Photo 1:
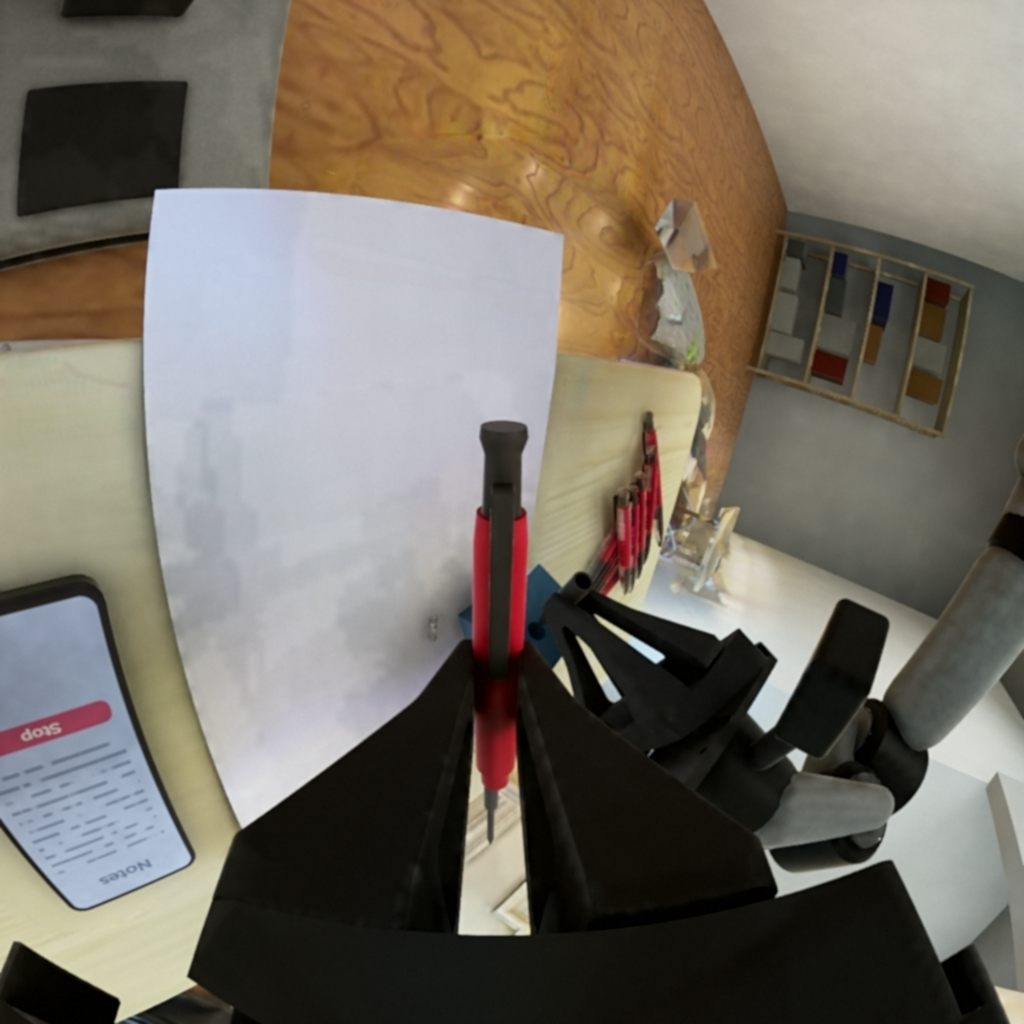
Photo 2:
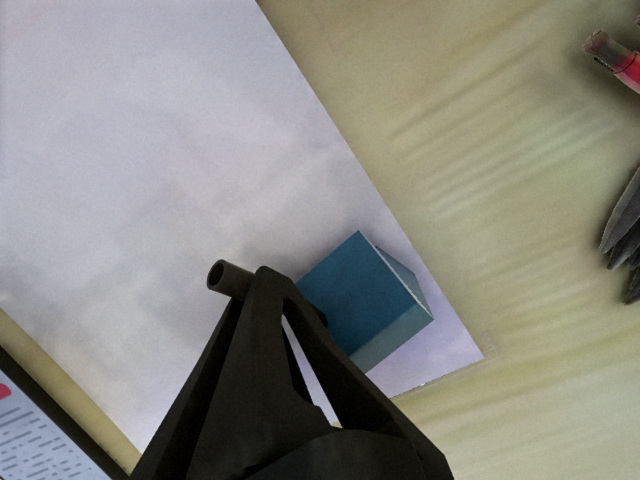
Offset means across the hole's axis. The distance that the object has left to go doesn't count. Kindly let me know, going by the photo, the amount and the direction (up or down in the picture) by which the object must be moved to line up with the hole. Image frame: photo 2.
Down, 4.1 mm

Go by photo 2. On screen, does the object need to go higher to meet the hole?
No

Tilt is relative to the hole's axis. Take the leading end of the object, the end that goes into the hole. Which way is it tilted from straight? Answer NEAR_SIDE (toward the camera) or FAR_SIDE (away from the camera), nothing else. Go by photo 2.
NEAR_SIDE

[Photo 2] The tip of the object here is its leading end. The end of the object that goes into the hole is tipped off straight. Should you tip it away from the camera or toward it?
away

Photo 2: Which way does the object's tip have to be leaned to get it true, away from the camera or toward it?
Away

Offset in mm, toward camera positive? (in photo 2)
1.2 mm
